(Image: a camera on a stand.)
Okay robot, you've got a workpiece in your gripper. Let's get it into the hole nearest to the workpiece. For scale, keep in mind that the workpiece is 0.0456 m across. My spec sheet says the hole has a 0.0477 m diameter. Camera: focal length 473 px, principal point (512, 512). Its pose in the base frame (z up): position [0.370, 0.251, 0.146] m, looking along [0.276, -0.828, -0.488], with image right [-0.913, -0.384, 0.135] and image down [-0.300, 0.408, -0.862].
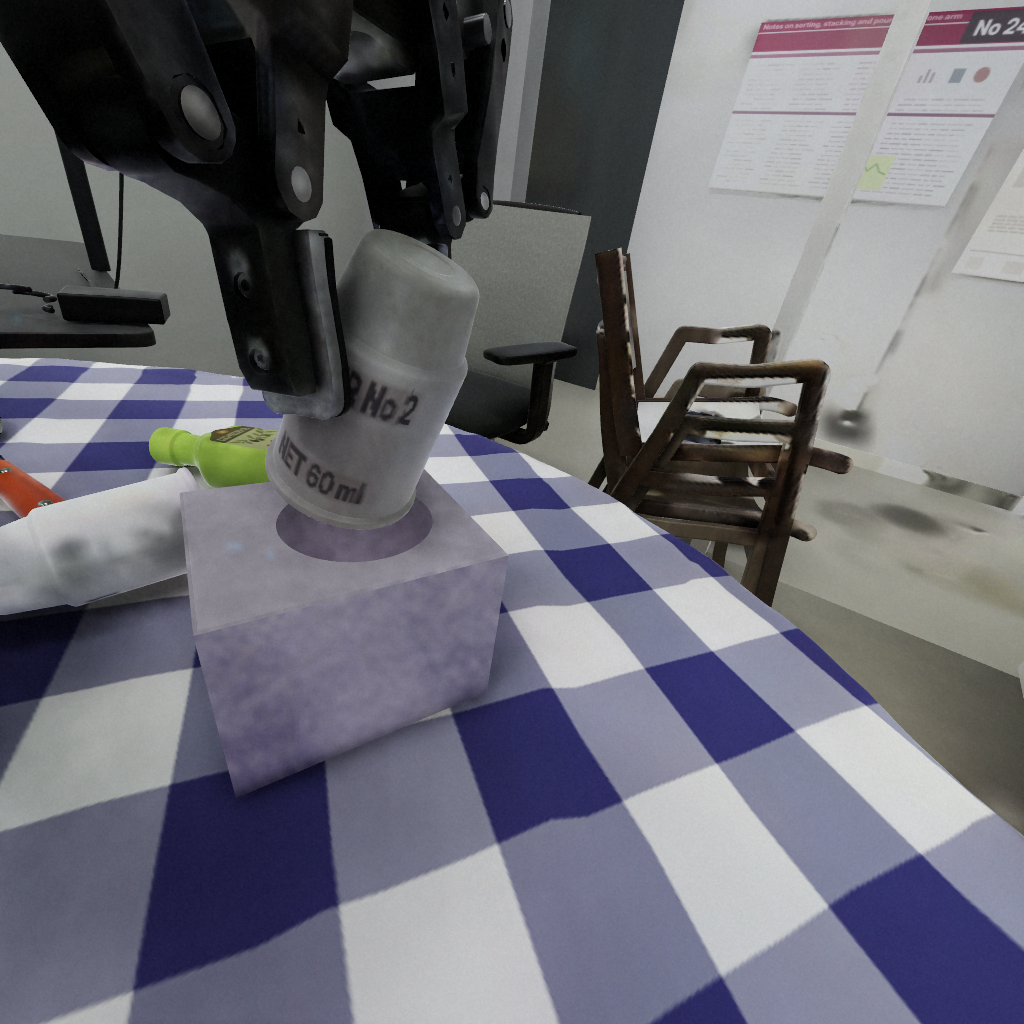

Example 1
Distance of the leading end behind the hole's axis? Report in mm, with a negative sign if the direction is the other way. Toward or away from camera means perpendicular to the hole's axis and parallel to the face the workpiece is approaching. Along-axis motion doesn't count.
5.5
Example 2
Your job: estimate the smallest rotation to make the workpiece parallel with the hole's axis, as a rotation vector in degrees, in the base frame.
[1, 23, 0]
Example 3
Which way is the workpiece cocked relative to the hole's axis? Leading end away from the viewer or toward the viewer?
Away
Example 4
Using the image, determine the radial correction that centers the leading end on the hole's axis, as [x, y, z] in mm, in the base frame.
[-6.2, 2.0, 0.0]
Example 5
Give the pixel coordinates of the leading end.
(344, 475)
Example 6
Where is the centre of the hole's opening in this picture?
(357, 518)
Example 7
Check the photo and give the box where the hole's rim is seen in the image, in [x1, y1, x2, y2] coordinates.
[276, 484, 432, 561]
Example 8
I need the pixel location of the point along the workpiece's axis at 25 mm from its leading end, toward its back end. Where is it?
(368, 413)
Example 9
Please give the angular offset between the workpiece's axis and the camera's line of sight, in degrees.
50
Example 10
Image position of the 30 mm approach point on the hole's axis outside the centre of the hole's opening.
(355, 430)
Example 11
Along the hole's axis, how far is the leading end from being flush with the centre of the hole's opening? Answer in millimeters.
12.6 mm
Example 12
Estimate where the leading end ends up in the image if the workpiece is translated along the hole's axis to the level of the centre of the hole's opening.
(346, 510)
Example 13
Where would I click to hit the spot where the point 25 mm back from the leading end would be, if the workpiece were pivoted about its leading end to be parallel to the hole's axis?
(341, 398)
